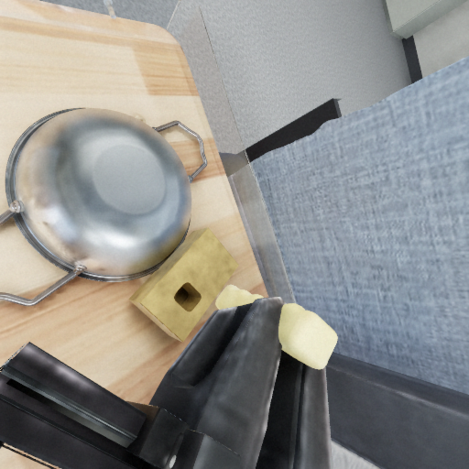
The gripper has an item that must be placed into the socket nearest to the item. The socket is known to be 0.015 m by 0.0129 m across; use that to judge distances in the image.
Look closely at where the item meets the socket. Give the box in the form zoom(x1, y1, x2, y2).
zoom(120, 200, 340, 420)
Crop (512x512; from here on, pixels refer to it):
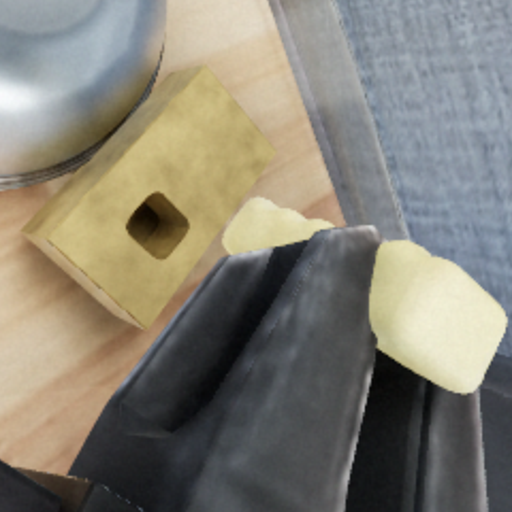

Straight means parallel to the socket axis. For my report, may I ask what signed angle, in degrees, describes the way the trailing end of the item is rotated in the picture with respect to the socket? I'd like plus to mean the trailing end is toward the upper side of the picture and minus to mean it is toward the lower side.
-7°

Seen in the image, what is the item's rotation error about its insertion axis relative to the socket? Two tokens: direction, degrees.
anticlockwise 8

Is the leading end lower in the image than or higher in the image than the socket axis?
Higher

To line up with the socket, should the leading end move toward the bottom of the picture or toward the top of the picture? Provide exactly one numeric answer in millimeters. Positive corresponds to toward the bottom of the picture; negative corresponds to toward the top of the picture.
+1.6

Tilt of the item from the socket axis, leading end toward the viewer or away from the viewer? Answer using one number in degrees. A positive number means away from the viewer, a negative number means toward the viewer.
+12

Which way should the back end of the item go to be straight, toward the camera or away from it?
Away from the camera, by 12°.
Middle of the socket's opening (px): x=158, y=226
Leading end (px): x=257, y=235
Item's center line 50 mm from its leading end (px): x=438, y=317
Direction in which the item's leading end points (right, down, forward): [-0.43, 0.05, 0.90]
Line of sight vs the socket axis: 28°
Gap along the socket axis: 40.1 mm
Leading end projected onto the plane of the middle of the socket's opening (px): x=159, y=219
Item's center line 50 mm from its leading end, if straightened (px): x=500, y=274
